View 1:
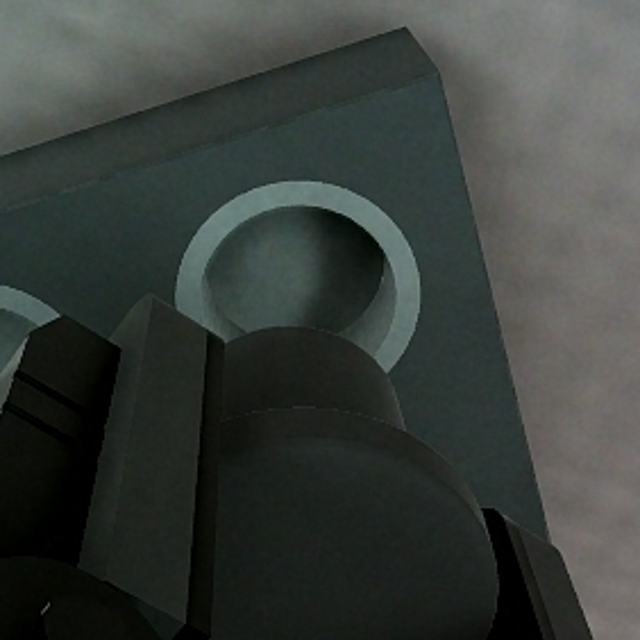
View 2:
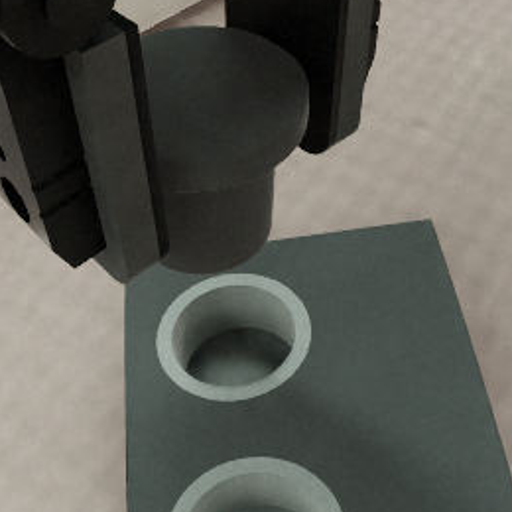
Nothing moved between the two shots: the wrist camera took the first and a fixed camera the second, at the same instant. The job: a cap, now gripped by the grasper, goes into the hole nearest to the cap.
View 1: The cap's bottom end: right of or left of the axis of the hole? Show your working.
Leading end at [287, 417], hole at [297, 300]
Gap along the axis ≈ 31.6 mm
Pushed straight in, it lands at [281, 299]
Its miss has a component of 16.3 px left
Scale that way ≈ 8.33 px/mm
Offset = 16.3 / 8.33 = 2.0 mm
So: Left
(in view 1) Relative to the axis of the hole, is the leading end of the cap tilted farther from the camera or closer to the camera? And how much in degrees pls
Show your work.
Leading end at [287, 417]
20 mm back along its center line: [295, 548]
If it were straight, that would be at [292, 529]
The difference has a component of 20.2 px farther from the camera
At about 10.45 px/mm, that's 20.2 / 10.45 = 1.9 mm
Its tail end leans asin(1.9 / 20) = 5° that way, so its leading end points closer to the camera
So: Closer, 5 degrees
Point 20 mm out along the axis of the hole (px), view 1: [303, 369]
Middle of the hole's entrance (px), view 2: [233, 333]
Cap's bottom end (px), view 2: [203, 226]
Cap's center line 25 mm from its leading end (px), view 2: [194, 99]
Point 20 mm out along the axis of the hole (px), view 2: [218, 264]
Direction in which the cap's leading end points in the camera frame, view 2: [0.00, 0.61, 0.79]
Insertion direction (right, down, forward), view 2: [0.09, 0.61, 0.79]
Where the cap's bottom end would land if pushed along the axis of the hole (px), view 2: [229, 342]
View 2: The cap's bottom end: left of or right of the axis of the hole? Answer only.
Left
